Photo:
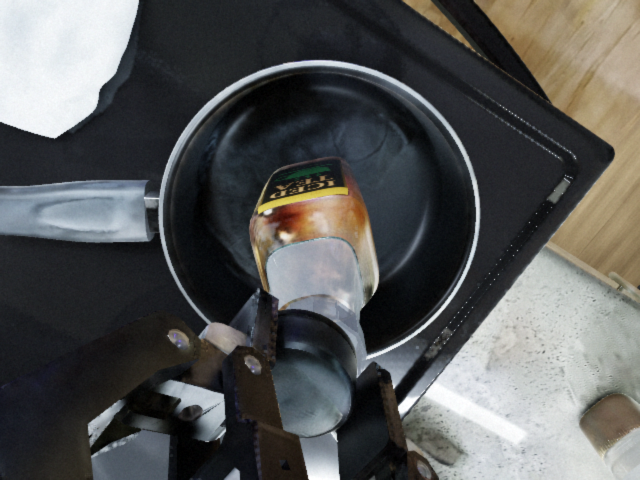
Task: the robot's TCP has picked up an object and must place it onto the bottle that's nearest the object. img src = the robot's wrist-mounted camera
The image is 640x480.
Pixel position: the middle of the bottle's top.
(317, 359)

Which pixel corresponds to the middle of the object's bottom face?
(301, 355)

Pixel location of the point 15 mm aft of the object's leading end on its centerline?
(296, 386)

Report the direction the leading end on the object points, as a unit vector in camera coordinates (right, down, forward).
[0.08, -0.44, 0.89]

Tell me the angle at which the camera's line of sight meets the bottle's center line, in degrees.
34 degrees

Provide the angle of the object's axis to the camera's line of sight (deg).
40 degrees

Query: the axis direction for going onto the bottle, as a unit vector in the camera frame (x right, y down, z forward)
[-0.01, -0.35, 0.94]

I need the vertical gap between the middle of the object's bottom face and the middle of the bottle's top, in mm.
5.0 mm

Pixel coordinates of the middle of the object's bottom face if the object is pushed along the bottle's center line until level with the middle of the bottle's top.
(302, 347)

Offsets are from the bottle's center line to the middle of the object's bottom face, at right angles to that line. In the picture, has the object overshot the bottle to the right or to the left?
It has overshot to the left.

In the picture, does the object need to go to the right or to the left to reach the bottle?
It needs to go to the right.

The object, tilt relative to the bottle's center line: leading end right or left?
Right

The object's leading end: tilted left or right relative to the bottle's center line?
Right

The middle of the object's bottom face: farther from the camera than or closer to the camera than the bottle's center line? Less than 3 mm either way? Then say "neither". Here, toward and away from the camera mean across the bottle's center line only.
Closer

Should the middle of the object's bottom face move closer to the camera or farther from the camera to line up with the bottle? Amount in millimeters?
Farther, 4.5 mm

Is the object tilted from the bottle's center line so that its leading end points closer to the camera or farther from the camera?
Closer

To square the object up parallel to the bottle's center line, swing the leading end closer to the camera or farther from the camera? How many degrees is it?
Farther, 6 degrees
